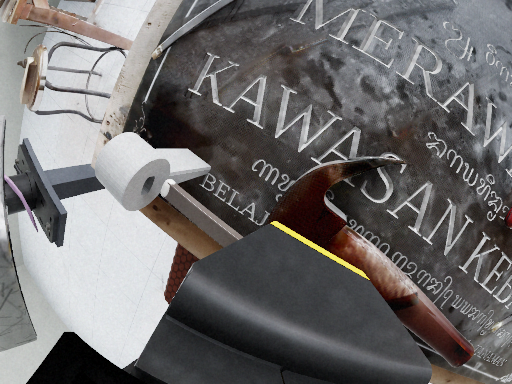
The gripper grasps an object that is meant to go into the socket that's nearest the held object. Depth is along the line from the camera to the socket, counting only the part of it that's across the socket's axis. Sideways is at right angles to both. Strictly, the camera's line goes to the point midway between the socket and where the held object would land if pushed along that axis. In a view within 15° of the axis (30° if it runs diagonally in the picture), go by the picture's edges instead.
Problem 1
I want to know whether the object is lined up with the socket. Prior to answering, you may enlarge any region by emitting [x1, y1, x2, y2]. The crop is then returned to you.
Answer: [120, 130, 230, 240]
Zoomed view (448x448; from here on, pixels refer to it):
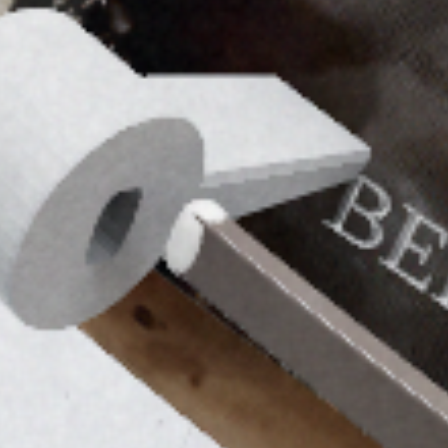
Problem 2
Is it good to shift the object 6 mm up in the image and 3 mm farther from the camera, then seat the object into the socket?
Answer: Not yet. That move goes the wrong way. Swing the object's tail end 2.0 deg farther from the camera, pivoting on its leading end. Move the object 6 mm down in the image and 3 mm farther from the camera. Then slide it straight in.
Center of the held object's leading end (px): (182, 227)
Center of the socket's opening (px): (112, 227)
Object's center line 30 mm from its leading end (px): (375, 389)
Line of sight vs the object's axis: 62.2 deg
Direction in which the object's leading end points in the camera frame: [-0.80, -0.58, 0.16]
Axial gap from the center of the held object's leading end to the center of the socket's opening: 9 mm
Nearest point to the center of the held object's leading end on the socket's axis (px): (159, 269)
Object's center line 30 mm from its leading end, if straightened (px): (376, 391)
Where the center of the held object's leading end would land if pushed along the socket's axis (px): (135, 186)
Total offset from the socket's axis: 6 mm
